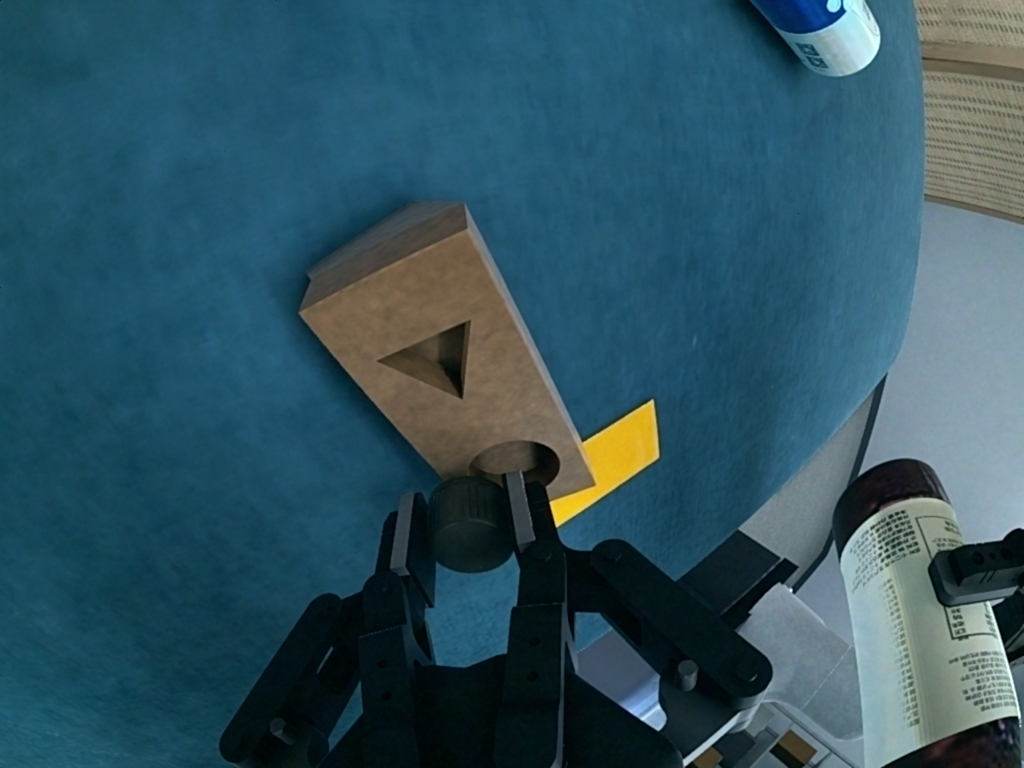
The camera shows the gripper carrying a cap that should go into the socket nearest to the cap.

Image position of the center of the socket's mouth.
(514, 471)

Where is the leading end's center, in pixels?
(469, 506)

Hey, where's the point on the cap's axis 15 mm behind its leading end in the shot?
(471, 539)

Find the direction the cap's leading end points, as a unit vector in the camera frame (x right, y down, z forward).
[-0.10, -0.53, 0.84]

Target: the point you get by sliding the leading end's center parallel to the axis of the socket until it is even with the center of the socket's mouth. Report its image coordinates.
(466, 479)

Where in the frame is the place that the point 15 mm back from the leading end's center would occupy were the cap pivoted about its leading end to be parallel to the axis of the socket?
(473, 543)

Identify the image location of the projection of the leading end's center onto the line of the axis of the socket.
(519, 498)

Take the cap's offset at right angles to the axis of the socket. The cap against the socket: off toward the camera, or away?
away

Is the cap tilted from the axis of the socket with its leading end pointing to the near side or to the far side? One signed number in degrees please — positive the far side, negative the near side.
11

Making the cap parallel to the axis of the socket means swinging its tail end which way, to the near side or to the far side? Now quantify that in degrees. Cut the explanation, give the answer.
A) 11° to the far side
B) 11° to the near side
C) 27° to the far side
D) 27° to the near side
A

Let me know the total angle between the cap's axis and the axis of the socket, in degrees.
11°

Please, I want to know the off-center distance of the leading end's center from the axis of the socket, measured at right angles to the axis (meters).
0.018 m
